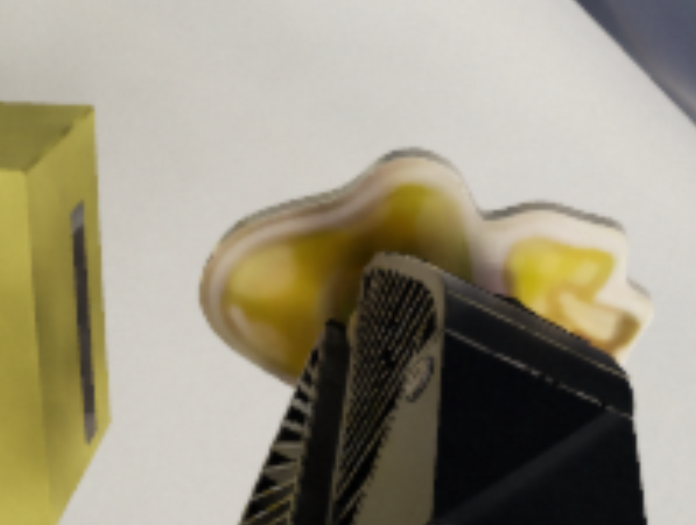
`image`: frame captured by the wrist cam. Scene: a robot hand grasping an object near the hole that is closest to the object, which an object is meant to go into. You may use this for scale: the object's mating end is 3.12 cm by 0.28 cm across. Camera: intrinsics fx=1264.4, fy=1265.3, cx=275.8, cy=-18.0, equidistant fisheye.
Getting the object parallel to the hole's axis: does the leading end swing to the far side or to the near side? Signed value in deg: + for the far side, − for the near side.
-2
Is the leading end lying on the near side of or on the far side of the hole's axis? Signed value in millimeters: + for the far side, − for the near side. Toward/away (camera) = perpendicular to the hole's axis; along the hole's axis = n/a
-8.9
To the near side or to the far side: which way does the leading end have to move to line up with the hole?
far side
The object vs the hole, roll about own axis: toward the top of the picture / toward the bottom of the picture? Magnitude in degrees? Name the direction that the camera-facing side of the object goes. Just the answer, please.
down, 12°
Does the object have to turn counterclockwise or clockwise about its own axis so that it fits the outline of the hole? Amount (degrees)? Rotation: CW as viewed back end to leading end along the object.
clockwise, 12°
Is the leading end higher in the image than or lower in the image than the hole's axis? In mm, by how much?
higher, 6.5 mm
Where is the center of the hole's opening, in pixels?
(84, 327)
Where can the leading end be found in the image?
(200, 292)
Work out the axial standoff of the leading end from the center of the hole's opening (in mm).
20.1 mm
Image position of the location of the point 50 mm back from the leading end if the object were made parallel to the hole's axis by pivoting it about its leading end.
(533, 301)
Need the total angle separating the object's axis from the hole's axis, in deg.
2°
